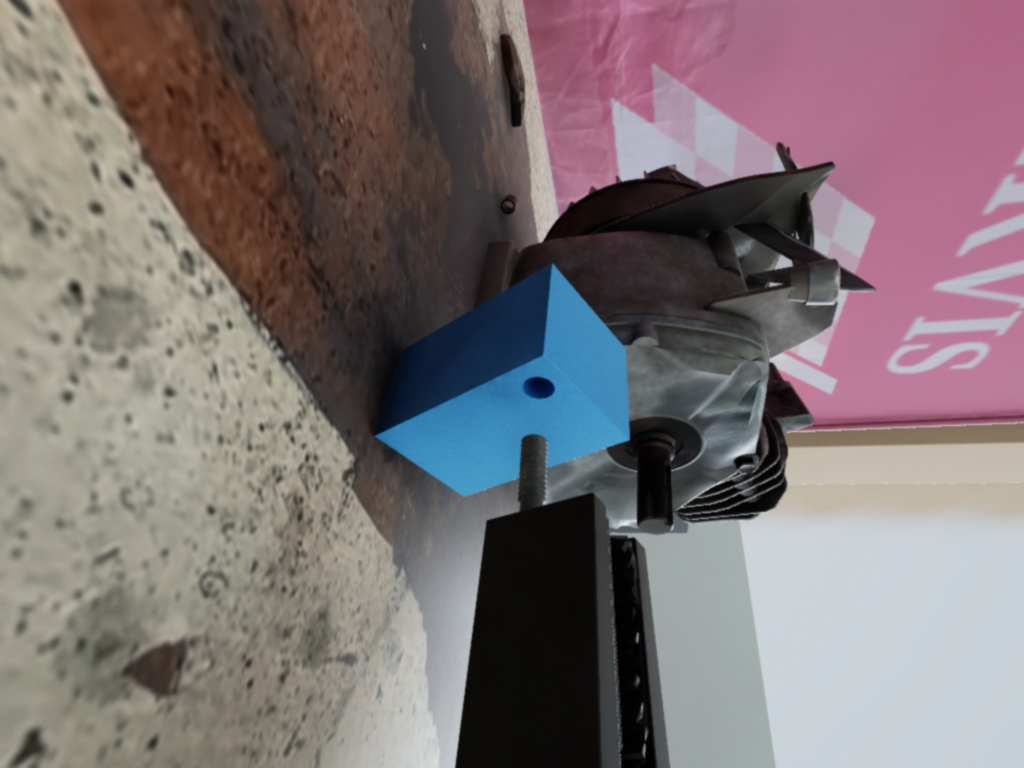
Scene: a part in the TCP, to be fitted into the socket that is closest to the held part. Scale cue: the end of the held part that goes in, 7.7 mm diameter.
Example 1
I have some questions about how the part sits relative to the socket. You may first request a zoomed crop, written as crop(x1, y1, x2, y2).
crop(410, 310, 630, 530)
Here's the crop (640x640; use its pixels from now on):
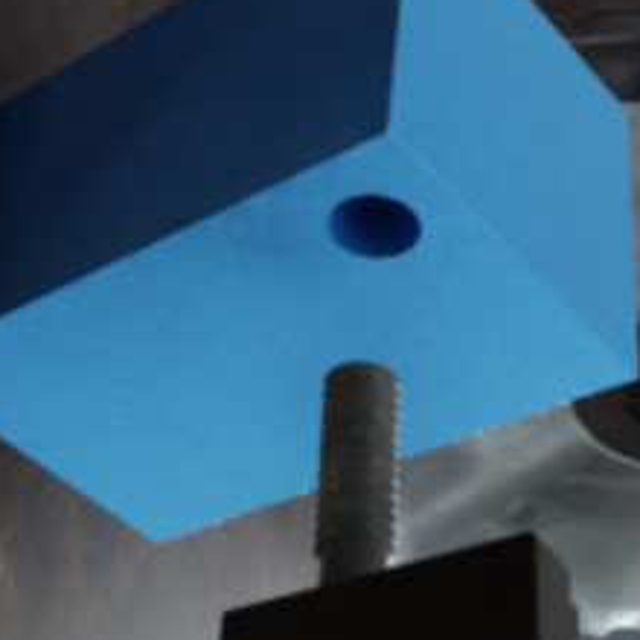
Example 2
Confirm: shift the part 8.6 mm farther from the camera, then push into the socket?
No. That move goes the wrong way. Swing the part's back end 2° left, pivoting on its leading end. Shift the part 8.6 mm closer to the camera. Then guide it straight in.
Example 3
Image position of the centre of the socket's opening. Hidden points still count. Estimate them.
[373, 227]
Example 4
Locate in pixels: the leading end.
[362, 384]
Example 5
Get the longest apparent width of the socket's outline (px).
95
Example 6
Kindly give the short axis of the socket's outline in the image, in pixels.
63
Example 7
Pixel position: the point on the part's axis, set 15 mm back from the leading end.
[356, 512]
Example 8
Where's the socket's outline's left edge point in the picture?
[326, 222]
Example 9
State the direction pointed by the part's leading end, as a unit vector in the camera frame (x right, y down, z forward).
[0.06, -0.74, 0.67]
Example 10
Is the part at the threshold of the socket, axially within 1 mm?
no
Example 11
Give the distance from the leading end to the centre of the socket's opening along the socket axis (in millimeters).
13.6
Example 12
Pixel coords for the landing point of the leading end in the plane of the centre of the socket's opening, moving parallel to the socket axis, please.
[372, 281]
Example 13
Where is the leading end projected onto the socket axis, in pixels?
[363, 332]
